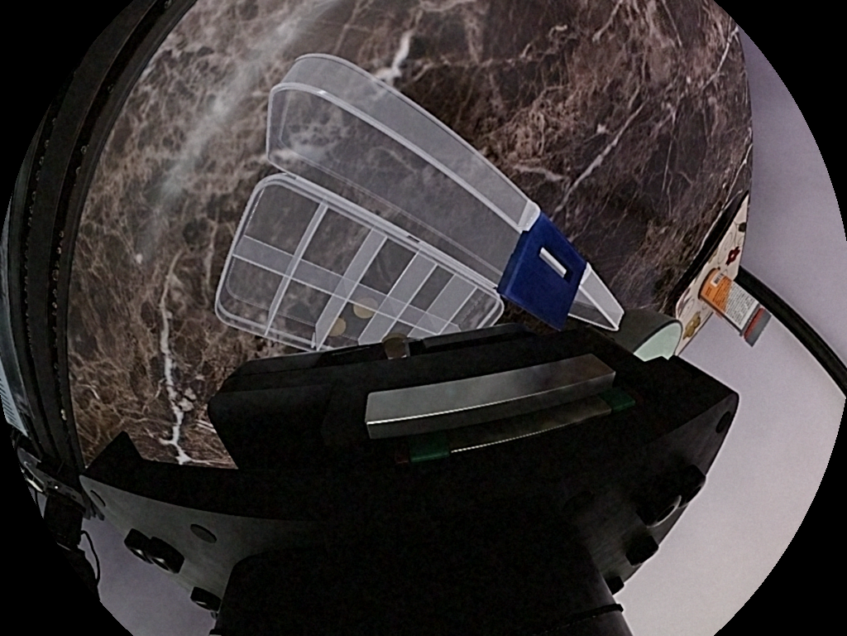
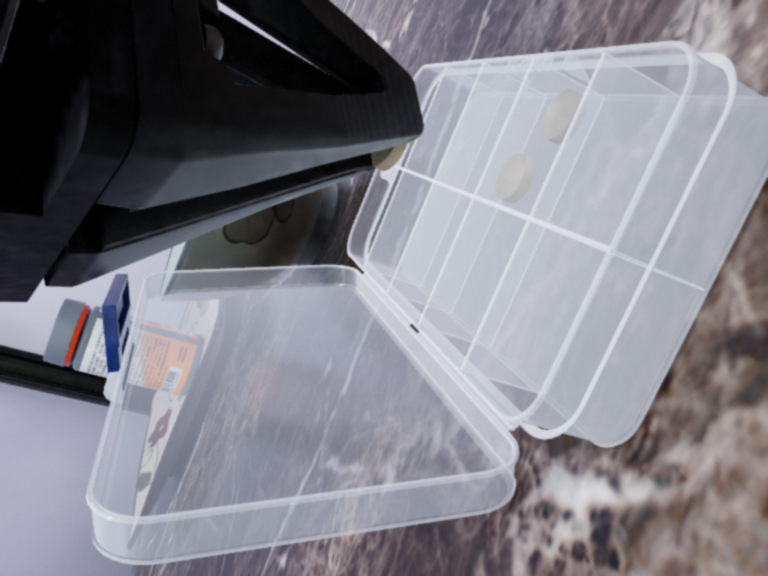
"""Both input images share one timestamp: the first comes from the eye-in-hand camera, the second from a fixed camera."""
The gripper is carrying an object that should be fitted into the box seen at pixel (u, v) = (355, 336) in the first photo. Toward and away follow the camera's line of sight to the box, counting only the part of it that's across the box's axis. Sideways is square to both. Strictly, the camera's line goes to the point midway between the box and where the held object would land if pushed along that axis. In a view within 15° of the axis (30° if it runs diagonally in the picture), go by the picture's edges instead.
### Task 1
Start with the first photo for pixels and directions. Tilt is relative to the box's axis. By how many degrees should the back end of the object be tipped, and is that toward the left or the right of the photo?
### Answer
10°, toward the right.

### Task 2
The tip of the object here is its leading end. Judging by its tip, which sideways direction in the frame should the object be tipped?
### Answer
Left

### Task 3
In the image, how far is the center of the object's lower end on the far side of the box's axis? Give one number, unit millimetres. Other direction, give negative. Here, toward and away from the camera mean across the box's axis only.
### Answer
-2.3

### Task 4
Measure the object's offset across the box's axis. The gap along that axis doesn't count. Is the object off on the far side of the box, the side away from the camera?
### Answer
No

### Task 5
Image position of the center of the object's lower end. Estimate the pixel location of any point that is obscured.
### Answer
(394, 340)

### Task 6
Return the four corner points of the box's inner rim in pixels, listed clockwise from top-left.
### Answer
(347, 301), (395, 319), (363, 365), (318, 352)

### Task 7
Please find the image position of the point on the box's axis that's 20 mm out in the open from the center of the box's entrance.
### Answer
(362, 368)

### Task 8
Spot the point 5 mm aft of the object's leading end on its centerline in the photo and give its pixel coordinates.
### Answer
(395, 349)

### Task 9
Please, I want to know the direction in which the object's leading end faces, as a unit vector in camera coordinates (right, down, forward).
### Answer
[-0.14, -0.63, 0.77]

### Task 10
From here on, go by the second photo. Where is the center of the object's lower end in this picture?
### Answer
(398, 151)

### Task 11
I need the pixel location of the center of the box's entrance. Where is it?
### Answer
(479, 124)

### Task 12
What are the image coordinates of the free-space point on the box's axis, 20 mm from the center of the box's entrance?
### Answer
(402, 88)

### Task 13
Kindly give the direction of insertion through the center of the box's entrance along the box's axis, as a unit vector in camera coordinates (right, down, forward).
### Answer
[0.88, 0.30, 0.35]

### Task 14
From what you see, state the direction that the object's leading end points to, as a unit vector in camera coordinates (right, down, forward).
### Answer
[0.79, 0.37, 0.49]

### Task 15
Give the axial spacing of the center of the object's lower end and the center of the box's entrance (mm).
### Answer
12.2 mm

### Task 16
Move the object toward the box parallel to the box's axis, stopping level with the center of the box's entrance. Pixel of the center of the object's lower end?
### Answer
(442, 170)

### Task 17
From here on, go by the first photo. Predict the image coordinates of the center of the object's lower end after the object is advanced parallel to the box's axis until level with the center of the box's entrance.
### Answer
(388, 322)

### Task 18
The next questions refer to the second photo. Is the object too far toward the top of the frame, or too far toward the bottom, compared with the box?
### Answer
Too far toward the bottom

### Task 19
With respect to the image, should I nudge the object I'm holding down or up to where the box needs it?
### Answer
up
